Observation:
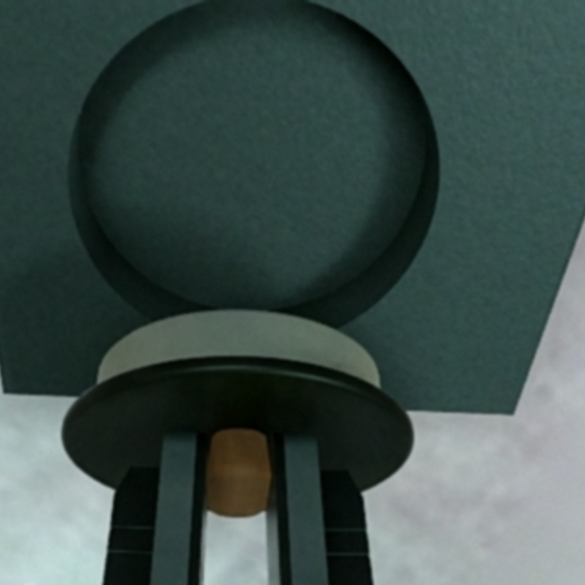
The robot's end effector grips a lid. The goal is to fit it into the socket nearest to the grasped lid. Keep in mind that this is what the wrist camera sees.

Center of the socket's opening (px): (254, 197)
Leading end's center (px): (238, 384)
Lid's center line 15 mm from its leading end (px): (237, 462)
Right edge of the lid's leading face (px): (378, 383)
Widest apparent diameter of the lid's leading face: 281 px
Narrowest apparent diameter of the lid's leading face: 134 px
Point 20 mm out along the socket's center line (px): (258, 258)
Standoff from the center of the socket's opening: 13.2 mm
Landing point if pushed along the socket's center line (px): (238, 341)

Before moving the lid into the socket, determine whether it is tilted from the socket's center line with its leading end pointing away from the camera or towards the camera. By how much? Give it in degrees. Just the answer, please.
24 degrees towards

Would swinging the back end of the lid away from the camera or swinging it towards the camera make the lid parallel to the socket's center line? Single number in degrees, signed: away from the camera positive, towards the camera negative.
-24

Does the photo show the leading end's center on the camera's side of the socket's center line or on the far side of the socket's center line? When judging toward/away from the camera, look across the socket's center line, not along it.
Far side

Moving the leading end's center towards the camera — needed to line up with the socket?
Yes

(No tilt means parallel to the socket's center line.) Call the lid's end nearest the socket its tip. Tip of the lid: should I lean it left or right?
Left.

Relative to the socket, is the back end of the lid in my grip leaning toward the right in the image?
No

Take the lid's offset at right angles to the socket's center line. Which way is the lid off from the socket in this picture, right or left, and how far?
Left, 3.8 mm

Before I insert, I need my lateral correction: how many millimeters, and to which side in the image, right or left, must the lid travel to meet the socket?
3.8 mm, right
